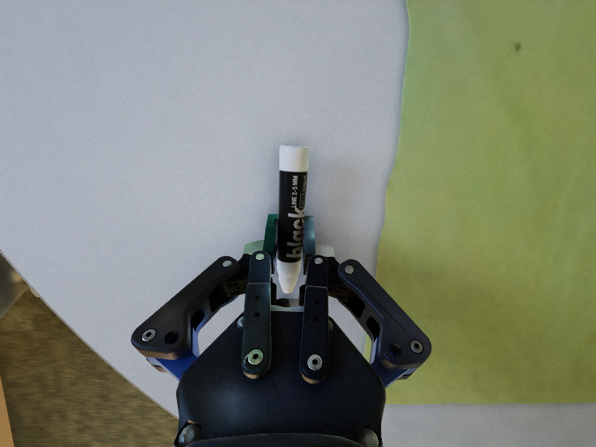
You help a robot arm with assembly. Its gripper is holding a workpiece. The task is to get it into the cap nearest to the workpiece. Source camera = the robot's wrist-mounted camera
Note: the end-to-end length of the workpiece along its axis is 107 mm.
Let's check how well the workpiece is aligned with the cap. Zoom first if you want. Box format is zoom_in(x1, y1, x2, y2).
zoom_in(220, 220, 320, 320)
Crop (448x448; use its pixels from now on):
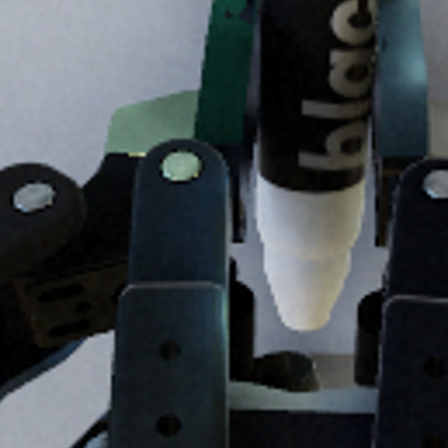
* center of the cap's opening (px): (270, 373)
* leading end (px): (304, 317)
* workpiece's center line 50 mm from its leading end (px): (317, 46)
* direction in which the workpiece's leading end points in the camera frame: [-0.05, 0.95, 0.31]
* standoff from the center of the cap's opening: 12.5 mm
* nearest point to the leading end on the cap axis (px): (256, 310)
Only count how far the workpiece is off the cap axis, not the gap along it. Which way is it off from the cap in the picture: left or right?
Right
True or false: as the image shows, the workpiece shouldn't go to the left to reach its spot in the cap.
False
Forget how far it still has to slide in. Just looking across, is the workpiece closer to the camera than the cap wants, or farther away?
closer
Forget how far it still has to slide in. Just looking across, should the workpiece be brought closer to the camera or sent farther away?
farther away
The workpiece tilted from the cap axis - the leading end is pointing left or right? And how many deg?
left, 13°
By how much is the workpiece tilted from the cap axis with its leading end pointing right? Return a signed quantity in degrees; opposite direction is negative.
-13
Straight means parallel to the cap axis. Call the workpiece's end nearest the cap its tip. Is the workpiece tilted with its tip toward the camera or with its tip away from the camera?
It's tilted 9° with its tip away from the camera.
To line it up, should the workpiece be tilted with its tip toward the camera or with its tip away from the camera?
Tilt it 9° with its tip toward the camera.
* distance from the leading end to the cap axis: 11.0 mm
